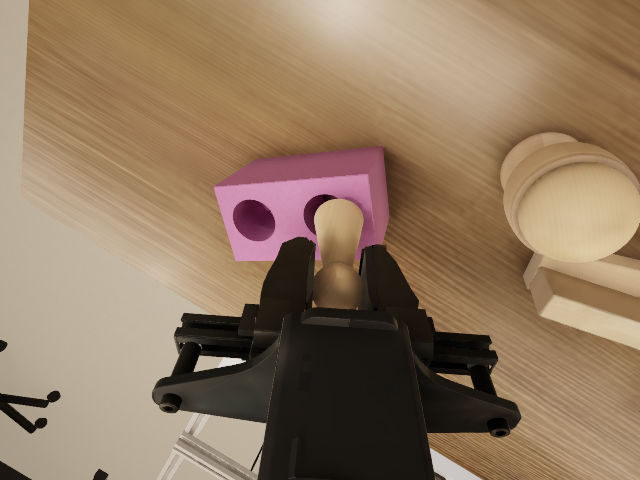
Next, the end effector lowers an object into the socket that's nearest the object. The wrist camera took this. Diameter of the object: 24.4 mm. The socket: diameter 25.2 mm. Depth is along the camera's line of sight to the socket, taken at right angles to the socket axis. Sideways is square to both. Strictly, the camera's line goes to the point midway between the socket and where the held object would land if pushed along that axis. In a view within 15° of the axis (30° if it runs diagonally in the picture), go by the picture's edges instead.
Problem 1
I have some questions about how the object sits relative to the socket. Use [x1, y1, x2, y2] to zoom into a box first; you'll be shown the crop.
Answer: [250, 140, 450, 340]
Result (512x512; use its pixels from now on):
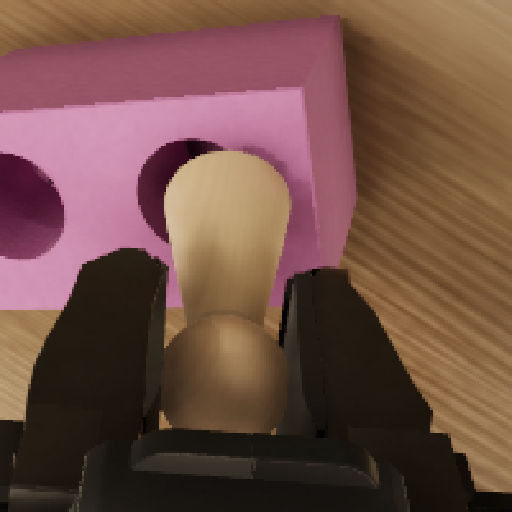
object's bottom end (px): (227, 204)
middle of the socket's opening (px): (197, 198)
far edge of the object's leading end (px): (199, 250)
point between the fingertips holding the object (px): (224, 316)
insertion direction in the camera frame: [0.27, -0.45, 0.85]
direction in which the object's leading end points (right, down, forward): [0.05, -0.58, 0.81]
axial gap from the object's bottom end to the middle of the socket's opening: 4.4 mm
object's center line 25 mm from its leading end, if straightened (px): (194, 264)
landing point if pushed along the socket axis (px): (232, 195)

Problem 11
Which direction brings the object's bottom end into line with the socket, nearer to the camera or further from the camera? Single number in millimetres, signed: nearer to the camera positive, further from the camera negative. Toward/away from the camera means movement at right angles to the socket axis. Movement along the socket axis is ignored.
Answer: -4.5

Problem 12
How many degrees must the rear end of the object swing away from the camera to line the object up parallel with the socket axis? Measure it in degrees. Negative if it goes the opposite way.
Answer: -1

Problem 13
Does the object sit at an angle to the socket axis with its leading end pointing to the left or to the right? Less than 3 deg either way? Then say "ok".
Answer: left

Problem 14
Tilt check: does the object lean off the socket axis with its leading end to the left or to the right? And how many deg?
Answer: 14 deg left

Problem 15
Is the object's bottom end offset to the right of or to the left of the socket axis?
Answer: right

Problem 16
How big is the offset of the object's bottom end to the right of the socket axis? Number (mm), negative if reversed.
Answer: +5.8
